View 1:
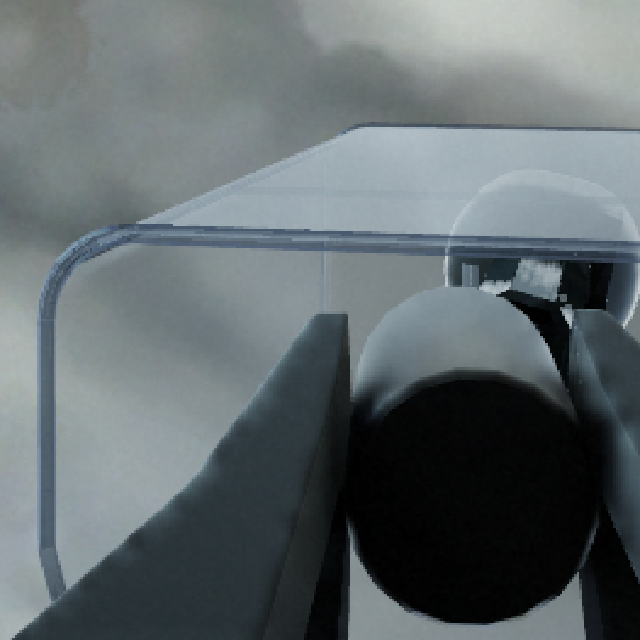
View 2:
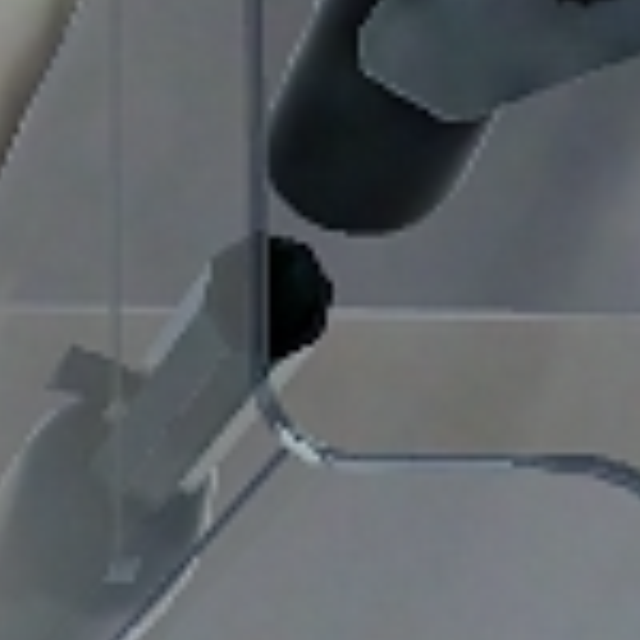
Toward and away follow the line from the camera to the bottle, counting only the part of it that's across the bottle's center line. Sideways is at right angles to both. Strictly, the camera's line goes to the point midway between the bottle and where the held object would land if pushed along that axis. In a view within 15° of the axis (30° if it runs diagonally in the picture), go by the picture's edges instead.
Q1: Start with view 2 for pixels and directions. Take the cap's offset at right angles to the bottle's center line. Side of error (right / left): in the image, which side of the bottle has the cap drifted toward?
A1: Left
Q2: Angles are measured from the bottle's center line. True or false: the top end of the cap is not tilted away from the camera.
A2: False
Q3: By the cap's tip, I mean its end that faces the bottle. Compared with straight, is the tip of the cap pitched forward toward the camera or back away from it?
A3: The tip is pitched forward toward the camera.
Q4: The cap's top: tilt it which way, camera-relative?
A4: Toward the camera.
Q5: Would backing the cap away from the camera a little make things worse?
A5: No
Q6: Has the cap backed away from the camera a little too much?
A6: No
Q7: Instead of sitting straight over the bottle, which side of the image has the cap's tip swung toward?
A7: Right
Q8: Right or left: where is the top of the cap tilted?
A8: left
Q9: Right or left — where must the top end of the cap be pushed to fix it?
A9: It must be pushed to the right.
